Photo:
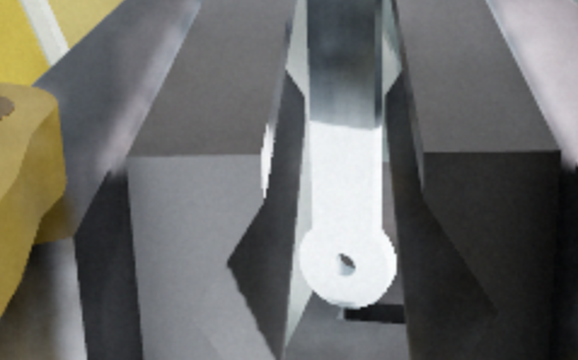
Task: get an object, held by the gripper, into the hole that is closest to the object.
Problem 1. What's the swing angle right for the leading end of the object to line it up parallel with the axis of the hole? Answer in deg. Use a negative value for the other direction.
0

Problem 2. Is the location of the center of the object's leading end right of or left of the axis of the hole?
Left

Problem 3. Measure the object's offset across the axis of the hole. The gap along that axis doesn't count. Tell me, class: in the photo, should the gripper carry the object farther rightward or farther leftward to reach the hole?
It should carry it farther rightward.

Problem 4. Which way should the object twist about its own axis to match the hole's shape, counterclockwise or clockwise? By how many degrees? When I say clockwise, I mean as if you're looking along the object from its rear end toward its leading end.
Counterclockwise, 12 degrees

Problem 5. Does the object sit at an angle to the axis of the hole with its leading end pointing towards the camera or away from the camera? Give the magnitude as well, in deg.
Away, 4 degrees

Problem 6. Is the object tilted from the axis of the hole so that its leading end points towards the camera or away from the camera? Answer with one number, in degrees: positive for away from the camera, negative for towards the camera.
4

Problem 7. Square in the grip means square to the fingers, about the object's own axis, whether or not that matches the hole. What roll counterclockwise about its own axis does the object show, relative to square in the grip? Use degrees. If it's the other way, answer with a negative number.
-22

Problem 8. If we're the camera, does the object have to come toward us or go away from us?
toward us

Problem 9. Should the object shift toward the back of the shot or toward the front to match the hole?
Toward the front

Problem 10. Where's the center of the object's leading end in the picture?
[347, 302]

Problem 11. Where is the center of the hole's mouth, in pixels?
[398, 314]

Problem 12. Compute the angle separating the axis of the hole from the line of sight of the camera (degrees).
63 degrees

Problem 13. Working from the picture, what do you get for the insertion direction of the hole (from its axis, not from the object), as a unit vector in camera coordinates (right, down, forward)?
[0.02, 0.93, 0.37]

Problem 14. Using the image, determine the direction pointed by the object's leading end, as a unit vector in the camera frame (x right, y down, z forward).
[0.02, 0.90, 0.44]

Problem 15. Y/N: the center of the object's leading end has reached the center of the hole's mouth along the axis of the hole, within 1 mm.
Yes

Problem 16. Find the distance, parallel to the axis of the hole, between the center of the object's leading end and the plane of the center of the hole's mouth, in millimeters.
0.2 mm

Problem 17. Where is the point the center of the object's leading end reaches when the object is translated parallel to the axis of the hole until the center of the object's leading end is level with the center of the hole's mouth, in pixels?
[347, 303]

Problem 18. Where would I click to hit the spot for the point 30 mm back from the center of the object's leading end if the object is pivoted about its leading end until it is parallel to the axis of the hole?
[345, 63]
